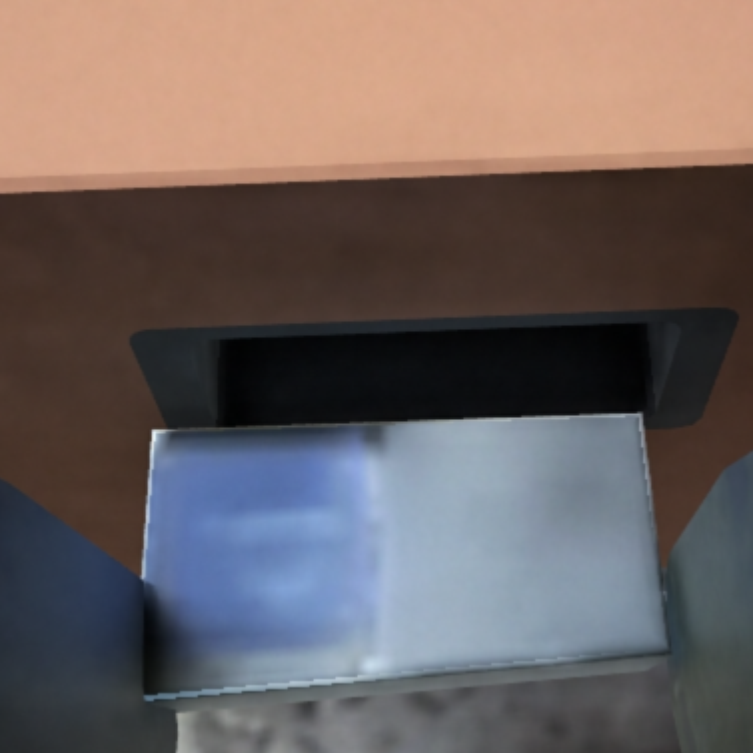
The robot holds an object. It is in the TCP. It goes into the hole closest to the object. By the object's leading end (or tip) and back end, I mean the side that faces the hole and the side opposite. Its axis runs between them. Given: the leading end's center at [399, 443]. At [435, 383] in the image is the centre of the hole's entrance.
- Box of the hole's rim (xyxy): [183, 321, 684, 436]
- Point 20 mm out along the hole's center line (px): [447, 683]
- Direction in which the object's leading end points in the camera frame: [-0.03, -0.95, 0.30]
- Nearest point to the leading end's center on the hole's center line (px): [438, 468]
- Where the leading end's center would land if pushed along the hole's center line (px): [397, 354]

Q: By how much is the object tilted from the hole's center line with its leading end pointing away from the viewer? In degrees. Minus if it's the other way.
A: -10

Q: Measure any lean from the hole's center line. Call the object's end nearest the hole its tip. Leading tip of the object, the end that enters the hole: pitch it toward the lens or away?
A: Away

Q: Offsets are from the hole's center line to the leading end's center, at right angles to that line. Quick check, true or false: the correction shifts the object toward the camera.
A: False

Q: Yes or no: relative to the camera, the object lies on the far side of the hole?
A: No

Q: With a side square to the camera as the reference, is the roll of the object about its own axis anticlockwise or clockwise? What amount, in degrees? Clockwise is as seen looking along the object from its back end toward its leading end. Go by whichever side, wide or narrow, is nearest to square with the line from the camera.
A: Anticlockwise, 1°

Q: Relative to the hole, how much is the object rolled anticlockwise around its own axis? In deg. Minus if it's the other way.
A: 0

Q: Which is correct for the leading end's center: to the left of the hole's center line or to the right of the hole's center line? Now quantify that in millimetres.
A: Left, 2.4 mm

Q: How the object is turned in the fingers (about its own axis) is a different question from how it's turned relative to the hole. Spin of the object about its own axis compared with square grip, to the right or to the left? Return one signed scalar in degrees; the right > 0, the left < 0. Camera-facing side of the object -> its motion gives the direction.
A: 0

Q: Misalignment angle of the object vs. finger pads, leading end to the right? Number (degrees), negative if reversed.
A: 3
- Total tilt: 10°
